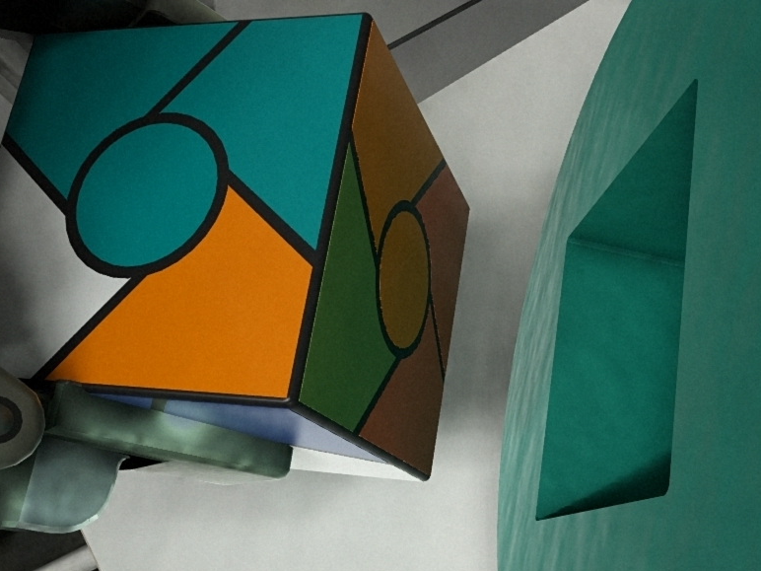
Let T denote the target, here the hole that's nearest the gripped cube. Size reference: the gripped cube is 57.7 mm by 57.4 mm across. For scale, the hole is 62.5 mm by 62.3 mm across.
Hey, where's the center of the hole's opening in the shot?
(604, 332)
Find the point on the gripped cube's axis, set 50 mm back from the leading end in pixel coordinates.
(144, 272)
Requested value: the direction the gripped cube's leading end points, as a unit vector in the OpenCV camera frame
[0.96, 0.06, -0.26]
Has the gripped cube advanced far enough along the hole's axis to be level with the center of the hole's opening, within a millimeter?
No
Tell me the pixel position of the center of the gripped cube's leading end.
(405, 280)
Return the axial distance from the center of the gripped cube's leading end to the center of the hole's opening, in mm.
36 mm
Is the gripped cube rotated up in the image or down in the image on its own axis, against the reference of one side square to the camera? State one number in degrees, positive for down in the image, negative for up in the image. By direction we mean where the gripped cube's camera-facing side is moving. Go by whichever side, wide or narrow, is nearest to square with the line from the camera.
-22
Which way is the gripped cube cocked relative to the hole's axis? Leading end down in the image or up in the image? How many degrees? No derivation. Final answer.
Up, 9°
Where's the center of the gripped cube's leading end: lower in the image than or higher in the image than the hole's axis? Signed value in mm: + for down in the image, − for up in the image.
-2
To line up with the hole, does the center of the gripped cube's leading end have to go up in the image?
No
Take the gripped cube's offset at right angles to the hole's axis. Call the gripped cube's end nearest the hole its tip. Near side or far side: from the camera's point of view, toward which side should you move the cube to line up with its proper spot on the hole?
Far side
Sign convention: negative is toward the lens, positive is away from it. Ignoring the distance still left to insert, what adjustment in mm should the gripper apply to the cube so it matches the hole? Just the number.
3
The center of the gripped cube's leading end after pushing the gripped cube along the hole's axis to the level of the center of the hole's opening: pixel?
(612, 321)
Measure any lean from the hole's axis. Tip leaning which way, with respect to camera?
Toward the camera.
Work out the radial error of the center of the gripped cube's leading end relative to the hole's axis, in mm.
4 mm
